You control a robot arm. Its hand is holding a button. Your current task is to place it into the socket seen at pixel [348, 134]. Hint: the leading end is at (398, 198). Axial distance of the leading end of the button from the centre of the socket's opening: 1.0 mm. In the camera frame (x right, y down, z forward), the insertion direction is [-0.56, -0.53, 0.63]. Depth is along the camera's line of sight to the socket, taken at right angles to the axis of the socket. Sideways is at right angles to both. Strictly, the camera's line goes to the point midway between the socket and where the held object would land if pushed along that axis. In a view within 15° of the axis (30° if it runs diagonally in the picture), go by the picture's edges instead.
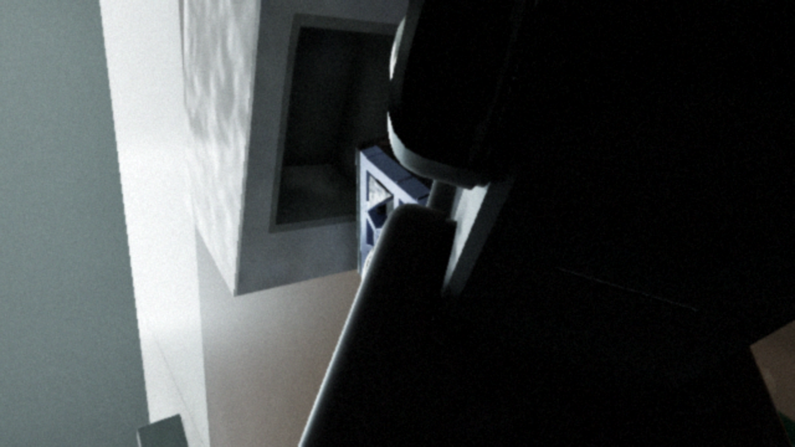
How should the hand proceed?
Twist the button 14° clockwise, as seen from its back end. Move the button 3.3 mm up in the image and 21.2 mm towards the camera. Then slide it straight in.
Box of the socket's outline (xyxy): [273, 19, 426, 225]
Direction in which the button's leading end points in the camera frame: [-0.57, -0.53, 0.63]
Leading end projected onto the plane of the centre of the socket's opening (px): (396, 196)
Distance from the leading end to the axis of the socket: 21.5 mm
